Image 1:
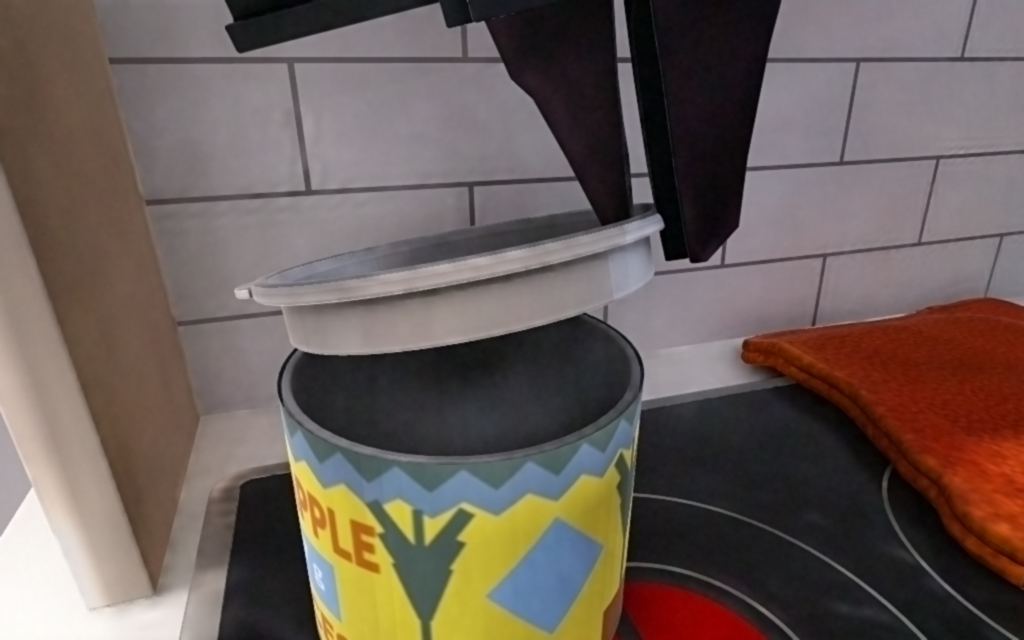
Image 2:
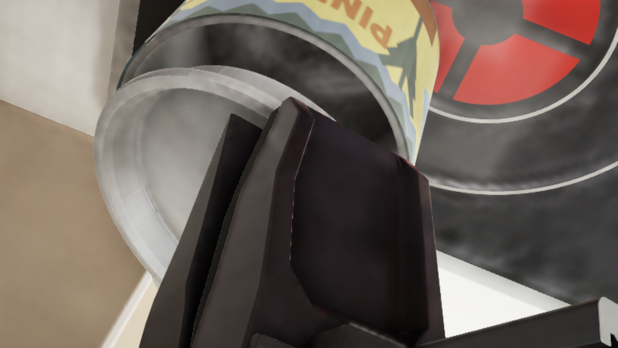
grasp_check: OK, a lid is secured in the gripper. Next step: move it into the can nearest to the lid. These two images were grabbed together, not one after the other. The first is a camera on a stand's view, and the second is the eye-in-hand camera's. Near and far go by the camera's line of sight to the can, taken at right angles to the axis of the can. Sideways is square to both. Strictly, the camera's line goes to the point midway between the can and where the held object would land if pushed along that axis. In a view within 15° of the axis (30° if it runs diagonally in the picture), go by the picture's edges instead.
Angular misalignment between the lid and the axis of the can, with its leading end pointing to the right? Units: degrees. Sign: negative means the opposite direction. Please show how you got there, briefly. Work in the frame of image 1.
Leading end at (474, 299)
10 mm back along its center line: (462, 239)
If it were straight, that would be at (472, 240)
The difference has a component of 10.3 px to the left
At about 6.32 px/mm, that's 10.3 / 6.32 = 1.6 mm
Its rear end leans asin(1.6 / 10) = 9° that way, so its leading end points to the right
Final answer: 9

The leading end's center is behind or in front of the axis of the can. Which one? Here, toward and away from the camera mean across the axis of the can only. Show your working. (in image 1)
Image 1: leading end at (474, 299), can at (464, 357)
Image 2: leading end at (261, 202), can at (256, 157)
Let g be the gap along the axis, d the offset away from image 1's camera, and s the offset to the right in image 1
s ≈ 1.9 mm
In image 1 it looks 9.3 mm out along the axis: 0.89 g + 0.45 d = 9.3
In image 2 it looks 4.9 mm across the axis (right is positive): -1.0 d + 0.08 s = 4.9
Solving: g = 12.9 mm, d = -4.7 mm
Final answer: In front

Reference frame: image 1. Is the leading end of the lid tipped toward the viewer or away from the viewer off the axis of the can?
Toward
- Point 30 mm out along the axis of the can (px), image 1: (458, 188)
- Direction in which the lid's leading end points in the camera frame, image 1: [0.18, 0.96, 0.21]
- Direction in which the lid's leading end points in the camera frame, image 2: [0.49, -0.55, 0.67]
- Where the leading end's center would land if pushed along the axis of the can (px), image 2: (280, 164)
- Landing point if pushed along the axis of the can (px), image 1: (475, 369)

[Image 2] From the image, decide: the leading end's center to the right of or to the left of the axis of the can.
Right

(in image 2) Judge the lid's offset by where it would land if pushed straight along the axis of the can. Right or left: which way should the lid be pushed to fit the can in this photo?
It should be pushed to the left.
